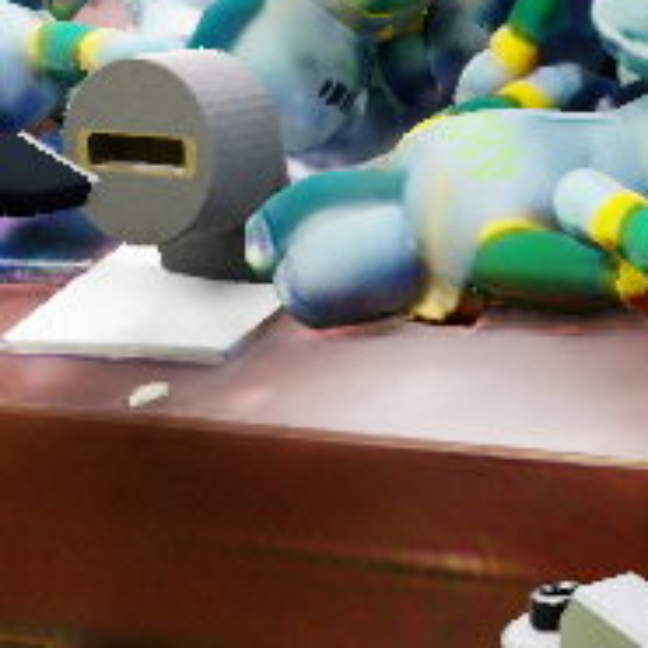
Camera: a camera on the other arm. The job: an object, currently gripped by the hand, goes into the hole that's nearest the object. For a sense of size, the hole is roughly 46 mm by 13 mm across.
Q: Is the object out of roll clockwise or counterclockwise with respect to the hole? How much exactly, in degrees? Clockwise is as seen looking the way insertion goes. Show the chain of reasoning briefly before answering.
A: Across its leading end, its midline runs from x=56, y=177 to x=61, y=155
Matched to the hole, that would run from x=59, y=178 to x=58, y=153
So it's rolled about 21° clockwise
Answer: 21 deg clockwise
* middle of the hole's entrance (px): x=136, y=152
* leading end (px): x=59, y=166
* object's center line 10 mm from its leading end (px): x=32, y=171
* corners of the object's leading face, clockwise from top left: x=22, y=130, x=102, y=179, x=96, y=202, x=16, y=153
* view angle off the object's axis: 54 deg
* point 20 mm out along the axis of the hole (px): x=89, y=161
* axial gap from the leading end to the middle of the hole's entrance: 32.1 mm
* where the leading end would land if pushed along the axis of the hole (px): x=135, y=152
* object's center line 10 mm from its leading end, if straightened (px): x=33, y=170
